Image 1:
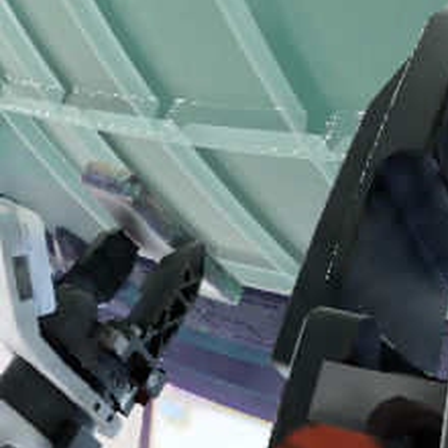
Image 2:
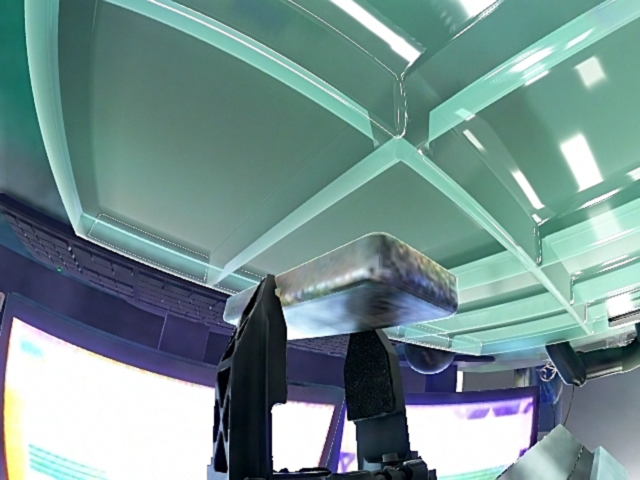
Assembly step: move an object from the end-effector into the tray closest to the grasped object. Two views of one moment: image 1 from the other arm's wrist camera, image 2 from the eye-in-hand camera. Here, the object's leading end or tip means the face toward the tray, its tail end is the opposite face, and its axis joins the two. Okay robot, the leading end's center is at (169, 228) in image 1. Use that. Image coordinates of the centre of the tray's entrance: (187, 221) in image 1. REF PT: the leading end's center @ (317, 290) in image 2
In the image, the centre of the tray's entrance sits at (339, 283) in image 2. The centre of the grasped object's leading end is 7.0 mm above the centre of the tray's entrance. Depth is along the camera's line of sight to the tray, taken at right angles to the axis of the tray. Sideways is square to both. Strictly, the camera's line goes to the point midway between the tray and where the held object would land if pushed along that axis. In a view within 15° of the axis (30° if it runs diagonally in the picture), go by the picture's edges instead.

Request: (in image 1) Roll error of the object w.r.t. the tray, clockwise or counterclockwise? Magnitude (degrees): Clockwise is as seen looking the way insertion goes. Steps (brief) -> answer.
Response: Across its leading end, its midline runs from (111, 162) to (220, 278)
Matched to the tray, that would run from (109, 162) to (222, 279)
So it's rolled about 2° clockwise
=> Clockwise, 2 degrees
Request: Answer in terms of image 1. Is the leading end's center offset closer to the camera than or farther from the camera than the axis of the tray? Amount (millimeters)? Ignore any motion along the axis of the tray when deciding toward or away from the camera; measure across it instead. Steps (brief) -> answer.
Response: Image 1: leading end at (169, 228), tray at (187, 221)
Image 2: leading end at (317, 290), tray at (339, 283)
Let g be the gap along the axis, d the offset away from image 1's camera, and s the offset to the right in image 1
s ≈ -7.6 mm
In image 1 it looks 9.2 mm out along the axis: 0.95 g + 0.3 d = 9.2
In image 2 it looks -9.2 mm across the axis (right is positive): -1.0 d + 0.09 s = -9.2
Solving: g = 7.0 mm, d = 8.5 mm
=> Farther, 8.5 mm
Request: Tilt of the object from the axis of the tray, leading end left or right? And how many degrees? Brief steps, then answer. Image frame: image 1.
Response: Leading end at (169, 228)
10 mm back along its center line: (162, 243)
If it were straight, that would be at (163, 243)
The difference has a component of 0.5 px left
At about 1.81 px/mm, that's 0.5 / 1.81 = 0.3 mm
Its tail end leans asin(0.3 / 10) = 2° that way, so its leading end points right
=> Right, 2 degrees
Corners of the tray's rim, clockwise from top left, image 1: (65, 123), (158, 141), (306, 295), (209, 272)
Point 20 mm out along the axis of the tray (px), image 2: (334, 324)
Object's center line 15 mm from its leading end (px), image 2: (313, 323)
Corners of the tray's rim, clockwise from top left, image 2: (212, 285), (401, 159), (527, 269), (320, 319)
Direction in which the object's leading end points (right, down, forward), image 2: [0.13, -0.87, 0.48]
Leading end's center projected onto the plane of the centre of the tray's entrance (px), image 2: (319, 275)
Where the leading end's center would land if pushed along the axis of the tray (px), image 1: (174, 218)
